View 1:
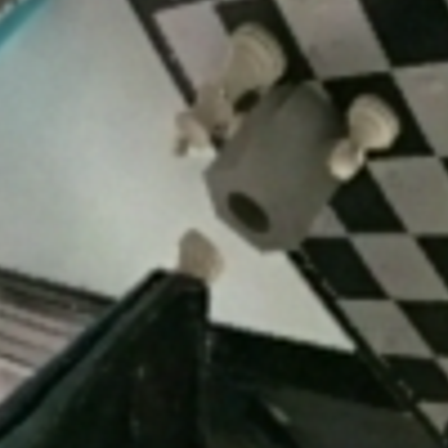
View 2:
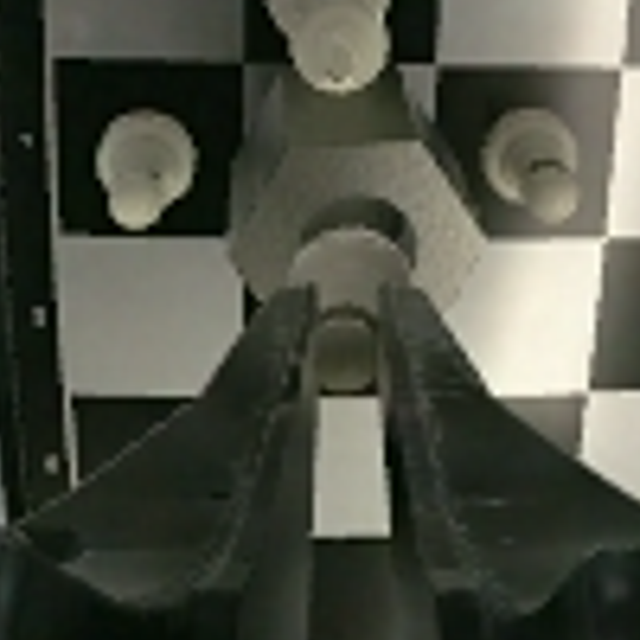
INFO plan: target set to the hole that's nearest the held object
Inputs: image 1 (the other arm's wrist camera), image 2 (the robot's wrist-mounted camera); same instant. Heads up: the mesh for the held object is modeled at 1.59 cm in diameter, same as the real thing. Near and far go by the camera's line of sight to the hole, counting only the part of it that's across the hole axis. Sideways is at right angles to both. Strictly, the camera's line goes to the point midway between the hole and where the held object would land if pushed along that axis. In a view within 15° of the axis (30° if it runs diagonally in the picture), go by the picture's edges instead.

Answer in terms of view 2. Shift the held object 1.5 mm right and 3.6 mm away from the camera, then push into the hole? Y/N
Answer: No. Tilt the held object's rear end 6° right and 5° away from the camera, pivoting on its leading end. Then make that move, and push it straight in.
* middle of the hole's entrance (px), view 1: (248, 212)
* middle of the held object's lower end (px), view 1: (206, 250)
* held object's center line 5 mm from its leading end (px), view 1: (196, 262)
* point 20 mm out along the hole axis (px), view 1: (213, 264)
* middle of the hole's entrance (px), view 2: (358, 251)
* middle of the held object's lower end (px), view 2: (352, 286)
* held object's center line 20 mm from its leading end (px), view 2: (343, 354)
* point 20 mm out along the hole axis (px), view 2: (369, 316)
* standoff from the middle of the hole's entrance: 18.1 mm
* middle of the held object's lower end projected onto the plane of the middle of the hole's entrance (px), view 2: (343, 229)
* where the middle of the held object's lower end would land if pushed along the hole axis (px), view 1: (238, 204)
